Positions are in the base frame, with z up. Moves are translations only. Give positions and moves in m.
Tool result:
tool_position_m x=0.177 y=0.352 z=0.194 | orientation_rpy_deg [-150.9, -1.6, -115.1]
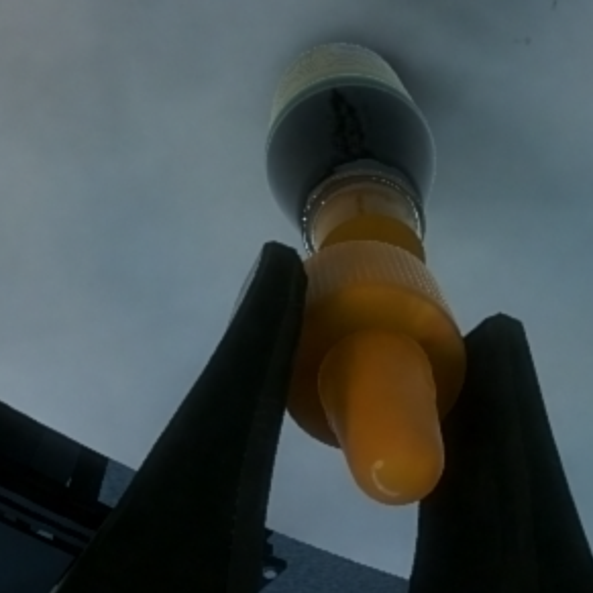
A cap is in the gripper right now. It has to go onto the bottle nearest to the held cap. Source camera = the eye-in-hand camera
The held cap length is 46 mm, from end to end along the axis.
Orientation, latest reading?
[-150.9, -1.6, -115.1]
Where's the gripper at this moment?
x=0.177 y=0.352 z=0.194
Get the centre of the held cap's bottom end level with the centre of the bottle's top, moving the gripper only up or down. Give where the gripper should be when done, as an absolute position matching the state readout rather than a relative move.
x=0.177 y=0.352 z=0.161
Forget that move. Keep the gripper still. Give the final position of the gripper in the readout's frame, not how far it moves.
x=0.177 y=0.352 z=0.194
